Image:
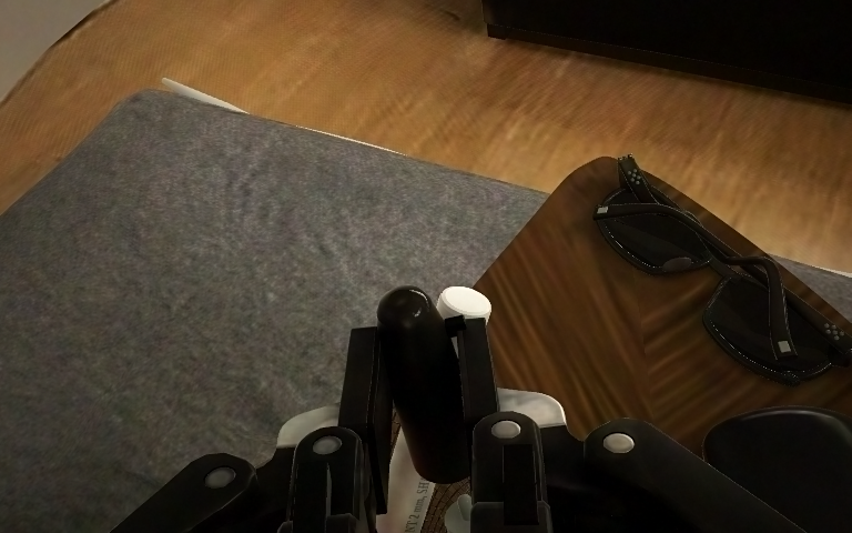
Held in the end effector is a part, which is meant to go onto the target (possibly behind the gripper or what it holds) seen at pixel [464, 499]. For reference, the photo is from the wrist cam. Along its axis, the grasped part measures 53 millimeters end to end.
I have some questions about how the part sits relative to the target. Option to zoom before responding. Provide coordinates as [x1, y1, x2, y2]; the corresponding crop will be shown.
[370, 370, 530, 530]
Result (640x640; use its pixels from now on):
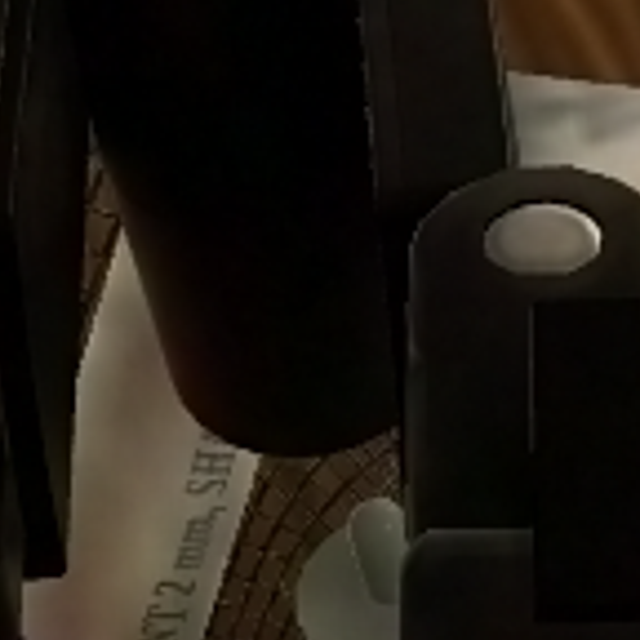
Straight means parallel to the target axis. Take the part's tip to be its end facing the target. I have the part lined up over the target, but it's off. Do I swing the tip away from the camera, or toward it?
Away from the camera.
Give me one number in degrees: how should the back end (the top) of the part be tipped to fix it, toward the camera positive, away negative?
+9.3°
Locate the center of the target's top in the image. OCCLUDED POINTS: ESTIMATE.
(374, 517)
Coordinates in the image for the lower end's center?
(314, 335)
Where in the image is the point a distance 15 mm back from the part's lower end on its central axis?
(266, 177)
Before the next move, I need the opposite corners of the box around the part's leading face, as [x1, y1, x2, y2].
[168, 217, 460, 460]
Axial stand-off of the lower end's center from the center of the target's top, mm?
24.9 mm
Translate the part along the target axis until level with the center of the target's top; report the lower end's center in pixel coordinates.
(377, 515)
